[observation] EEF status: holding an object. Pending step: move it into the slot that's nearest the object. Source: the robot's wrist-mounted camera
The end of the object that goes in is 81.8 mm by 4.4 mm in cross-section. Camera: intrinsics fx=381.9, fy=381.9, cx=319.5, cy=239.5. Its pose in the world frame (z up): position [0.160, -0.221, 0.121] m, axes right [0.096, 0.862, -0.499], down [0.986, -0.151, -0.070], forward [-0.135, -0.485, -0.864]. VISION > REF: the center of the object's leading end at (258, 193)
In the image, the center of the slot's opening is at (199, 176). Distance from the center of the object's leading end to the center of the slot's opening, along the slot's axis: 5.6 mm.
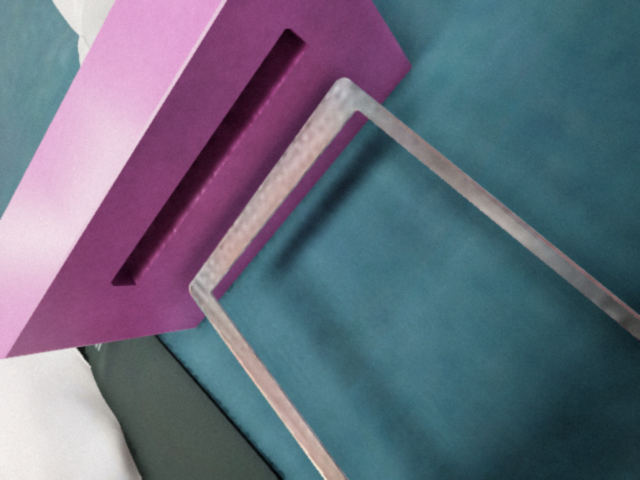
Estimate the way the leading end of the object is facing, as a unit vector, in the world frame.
[-0.77, -0.63, 0.07]

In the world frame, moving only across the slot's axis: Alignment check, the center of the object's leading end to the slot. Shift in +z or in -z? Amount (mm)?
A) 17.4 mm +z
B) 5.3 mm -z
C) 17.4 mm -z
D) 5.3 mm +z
A

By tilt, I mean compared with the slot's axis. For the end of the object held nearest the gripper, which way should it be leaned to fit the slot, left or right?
left

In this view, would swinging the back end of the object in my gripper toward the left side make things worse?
No

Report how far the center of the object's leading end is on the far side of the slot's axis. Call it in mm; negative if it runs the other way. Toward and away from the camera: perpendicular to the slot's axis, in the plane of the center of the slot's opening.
14.4

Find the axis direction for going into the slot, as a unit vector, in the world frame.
[-0.80, -0.60, 0.00]

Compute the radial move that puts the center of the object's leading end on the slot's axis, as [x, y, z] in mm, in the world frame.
[1.8, -2.4, 17.4]

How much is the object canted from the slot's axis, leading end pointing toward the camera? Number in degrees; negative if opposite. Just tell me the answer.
3

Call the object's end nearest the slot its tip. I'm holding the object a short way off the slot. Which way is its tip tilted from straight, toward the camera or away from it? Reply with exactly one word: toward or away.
toward

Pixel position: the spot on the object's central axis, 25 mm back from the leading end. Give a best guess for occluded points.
(312, 249)

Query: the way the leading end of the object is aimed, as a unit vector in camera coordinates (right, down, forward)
[-0.65, -0.67, 0.34]

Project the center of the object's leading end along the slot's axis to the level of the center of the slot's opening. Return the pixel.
(248, 181)
